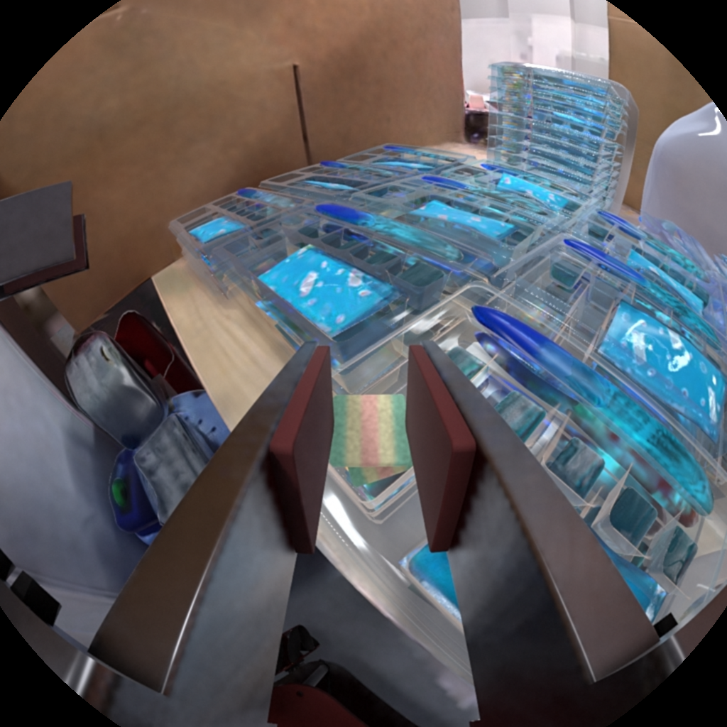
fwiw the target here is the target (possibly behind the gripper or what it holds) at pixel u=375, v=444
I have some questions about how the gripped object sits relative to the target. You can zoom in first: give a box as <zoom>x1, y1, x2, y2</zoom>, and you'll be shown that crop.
<zoom>300, 330, 460, 490</zoom>
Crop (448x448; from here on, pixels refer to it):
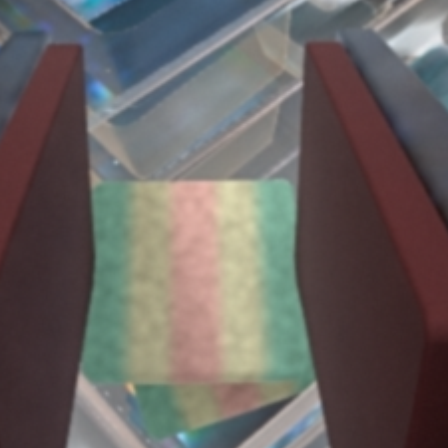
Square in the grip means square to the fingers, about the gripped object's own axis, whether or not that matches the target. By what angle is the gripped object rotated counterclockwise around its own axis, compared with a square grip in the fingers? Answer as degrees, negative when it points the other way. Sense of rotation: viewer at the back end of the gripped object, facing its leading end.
0
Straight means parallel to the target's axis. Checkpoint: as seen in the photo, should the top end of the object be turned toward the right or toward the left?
left
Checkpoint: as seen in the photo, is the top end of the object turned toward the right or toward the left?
right
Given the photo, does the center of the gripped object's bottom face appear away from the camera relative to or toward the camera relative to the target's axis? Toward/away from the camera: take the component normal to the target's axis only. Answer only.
toward
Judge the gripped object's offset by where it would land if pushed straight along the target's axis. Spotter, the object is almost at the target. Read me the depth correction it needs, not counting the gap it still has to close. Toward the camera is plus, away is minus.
-1.6 mm
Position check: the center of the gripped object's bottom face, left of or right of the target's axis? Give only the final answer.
left
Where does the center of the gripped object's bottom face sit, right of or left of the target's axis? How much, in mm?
0.9 mm left
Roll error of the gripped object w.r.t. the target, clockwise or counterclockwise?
clockwise
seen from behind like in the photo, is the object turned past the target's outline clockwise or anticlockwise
clockwise
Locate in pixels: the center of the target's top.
(209, 321)
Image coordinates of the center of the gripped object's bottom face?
(194, 284)
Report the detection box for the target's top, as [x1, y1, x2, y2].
[95, 216, 334, 438]
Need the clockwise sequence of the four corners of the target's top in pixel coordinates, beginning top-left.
(95, 270), (263, 216), (334, 374), (147, 438)
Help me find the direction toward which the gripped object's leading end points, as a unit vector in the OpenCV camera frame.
[0.01, 0.66, 0.75]
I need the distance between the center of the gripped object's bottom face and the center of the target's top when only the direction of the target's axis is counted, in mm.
12.5
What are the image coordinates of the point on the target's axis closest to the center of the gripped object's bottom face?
(201, 268)
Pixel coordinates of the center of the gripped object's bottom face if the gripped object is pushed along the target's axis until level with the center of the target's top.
(204, 335)
